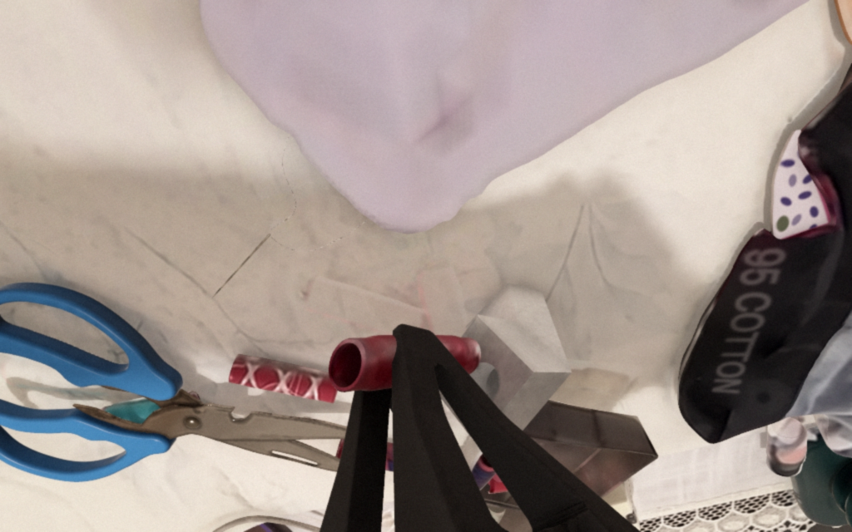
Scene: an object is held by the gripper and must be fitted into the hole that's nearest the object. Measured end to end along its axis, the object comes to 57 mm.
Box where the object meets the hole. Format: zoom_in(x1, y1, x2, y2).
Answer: zoom_in(370, 260, 560, 450)
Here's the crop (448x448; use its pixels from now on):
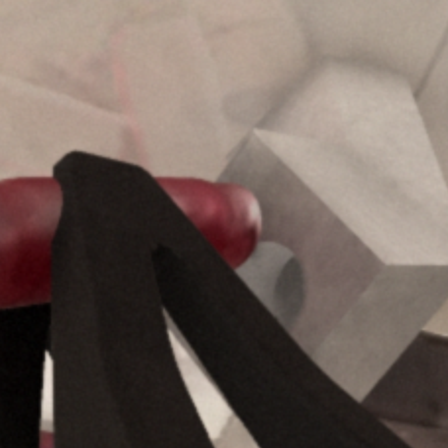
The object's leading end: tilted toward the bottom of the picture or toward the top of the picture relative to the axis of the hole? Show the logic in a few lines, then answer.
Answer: Leading end at (223, 228)
30 mm back along its center line: (99, 237)
If it were straight, that would be at (96, 220)
The difference has a component of 16.5 px toward the bottom of the picture
At about 7.83 px/mm, that's 16.5 / 7.83 = 2.1 mm
Its back end leans asin(2.1 / 30) = 4° that way, so its leading end points toward the top of the picture
Answer: Up
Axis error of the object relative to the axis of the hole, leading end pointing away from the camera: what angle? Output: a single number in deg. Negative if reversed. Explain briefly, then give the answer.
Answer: If it were straight, the object would be seen about 34° from end-on
It's seen about 33° from end-on
Its back end leans 34 - 33 = 1° nearer to the camera, so its leading end points further from the camera
Answer: +1
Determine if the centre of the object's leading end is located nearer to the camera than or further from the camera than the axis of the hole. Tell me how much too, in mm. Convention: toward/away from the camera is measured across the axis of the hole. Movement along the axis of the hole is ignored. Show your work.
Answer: Leading end at (223, 228), hole at (259, 294)
Gap along the axis ≈ 7.0 mm
Pushed straight in, it lands at (248, 229)
Its miss has a component of 10.8 px further from the camera
Scale that way ≈ 5.47 px/mm
Offset = 10.8 / 5.47 = 2.0 mm
Answer: Further, 2.0 mm
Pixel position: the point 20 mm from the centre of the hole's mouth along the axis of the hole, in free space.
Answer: (183, 296)
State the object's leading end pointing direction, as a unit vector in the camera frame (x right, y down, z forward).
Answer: [0.61, 0.12, 0.78]
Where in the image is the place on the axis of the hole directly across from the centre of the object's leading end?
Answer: (234, 294)
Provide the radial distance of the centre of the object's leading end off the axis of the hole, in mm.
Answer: 9.9 mm
